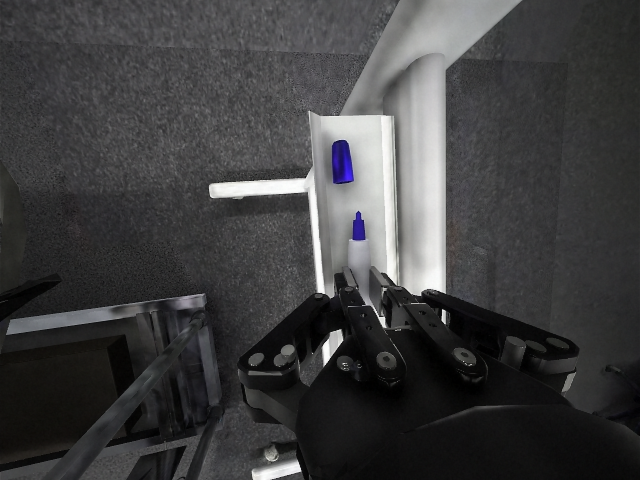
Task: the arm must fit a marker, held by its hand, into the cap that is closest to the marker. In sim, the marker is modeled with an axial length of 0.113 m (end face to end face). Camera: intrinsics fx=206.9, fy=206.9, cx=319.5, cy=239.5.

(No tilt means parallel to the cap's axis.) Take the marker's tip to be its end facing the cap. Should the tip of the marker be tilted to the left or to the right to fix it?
The tip should be tilted to the left.

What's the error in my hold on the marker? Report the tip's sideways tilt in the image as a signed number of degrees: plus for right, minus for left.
4°

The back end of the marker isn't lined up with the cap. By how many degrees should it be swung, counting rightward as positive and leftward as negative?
+4°

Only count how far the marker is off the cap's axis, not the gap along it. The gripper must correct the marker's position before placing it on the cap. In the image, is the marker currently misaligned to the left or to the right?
To the right

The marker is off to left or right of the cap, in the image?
Right

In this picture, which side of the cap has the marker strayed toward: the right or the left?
It has strayed toward the right.
